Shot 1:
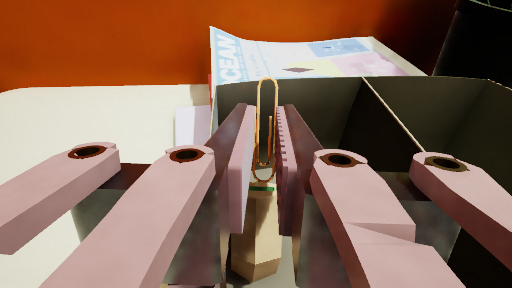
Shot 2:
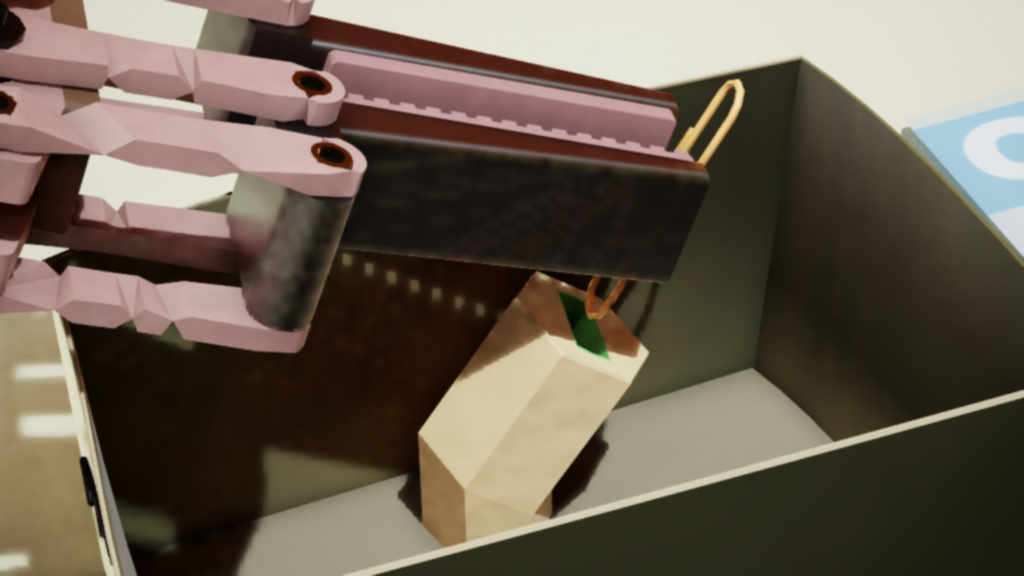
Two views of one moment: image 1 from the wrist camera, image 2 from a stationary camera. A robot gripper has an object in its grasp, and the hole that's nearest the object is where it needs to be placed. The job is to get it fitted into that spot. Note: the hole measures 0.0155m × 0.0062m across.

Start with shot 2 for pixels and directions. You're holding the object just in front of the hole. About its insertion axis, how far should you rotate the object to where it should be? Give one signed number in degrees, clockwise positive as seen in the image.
-3.9°

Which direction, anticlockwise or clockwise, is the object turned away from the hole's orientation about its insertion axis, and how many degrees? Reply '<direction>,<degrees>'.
clockwise,3.9

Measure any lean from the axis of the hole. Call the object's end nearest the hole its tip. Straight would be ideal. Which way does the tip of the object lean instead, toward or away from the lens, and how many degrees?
Away from the lens, 2.2°

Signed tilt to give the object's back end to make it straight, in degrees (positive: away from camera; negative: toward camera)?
+2.2°

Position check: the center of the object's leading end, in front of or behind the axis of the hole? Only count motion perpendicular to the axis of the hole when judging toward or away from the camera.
In front

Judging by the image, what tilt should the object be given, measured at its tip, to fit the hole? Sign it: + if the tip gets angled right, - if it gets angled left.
-2.6°

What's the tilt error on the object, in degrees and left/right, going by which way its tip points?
2.6° right

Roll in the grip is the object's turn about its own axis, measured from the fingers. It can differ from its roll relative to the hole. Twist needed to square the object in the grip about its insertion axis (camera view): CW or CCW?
CCW

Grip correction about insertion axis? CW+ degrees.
-5.1°
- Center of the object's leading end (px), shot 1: (263, 182)
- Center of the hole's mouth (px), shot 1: (257, 188)
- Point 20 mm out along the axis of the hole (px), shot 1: (258, 146)
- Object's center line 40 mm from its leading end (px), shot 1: (265, 93)
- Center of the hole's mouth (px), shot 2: (583, 325)
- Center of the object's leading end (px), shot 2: (587, 313)
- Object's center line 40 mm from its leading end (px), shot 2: (716, 117)
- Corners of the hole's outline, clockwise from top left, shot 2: (558, 290), (589, 303), (609, 360), (577, 347)
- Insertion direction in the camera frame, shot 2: [-0.53, 0.74, 0.41]
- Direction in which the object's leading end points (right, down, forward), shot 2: [-0.48, 0.76, 0.44]
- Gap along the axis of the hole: 4 mm
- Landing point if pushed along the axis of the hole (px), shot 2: (575, 329)
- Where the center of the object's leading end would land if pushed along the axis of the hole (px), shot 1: (263, 190)

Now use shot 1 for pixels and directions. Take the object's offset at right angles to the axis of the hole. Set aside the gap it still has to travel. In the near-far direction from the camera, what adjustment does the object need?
Move it farther from the camera.
